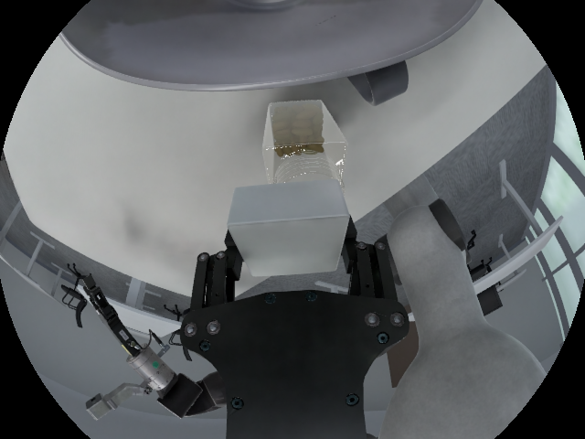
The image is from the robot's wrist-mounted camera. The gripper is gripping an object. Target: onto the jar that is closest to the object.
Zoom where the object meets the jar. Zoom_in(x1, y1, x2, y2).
zoom_in(170, 120, 390, 340)
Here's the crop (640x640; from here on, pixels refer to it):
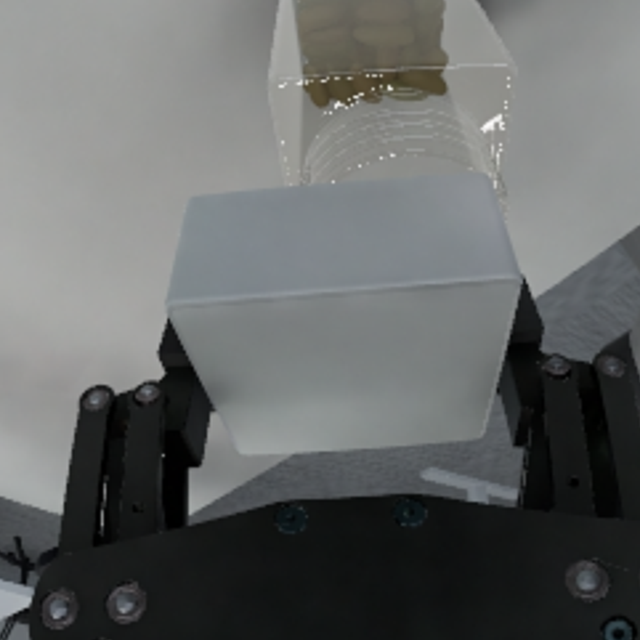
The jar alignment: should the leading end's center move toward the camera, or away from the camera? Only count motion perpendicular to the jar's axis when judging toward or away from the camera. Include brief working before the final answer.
Leading end at (347, 284), jar at (407, 234)
Gap along the axis ≈ 9.1 mm
Pushed straight on, it lands at (345, 253)
Its miss has a component of 12.3 px away from the camera
Scale that way ≈ 3.15 px/mm
Offset = 12.3 / 3.15 = 3.9 mm
So: toward
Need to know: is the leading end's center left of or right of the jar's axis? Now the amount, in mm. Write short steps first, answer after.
Leading end at (347, 284), jar at (407, 234)
Gap along the axis ≈ 9.1 mm
Pushed straight on, it lands at (345, 253)
Its miss has a component of 64.1 px left
Scale that way ≈ 4.5 px/mm
Offset = 64.1 / 4.5 = 14.2 mm
So: 14.2 mm left
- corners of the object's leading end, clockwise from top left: (183, 195), (492, 170), (467, 348), (244, 365)
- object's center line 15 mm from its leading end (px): (350, 341)
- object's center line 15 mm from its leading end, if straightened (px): (351, 341)
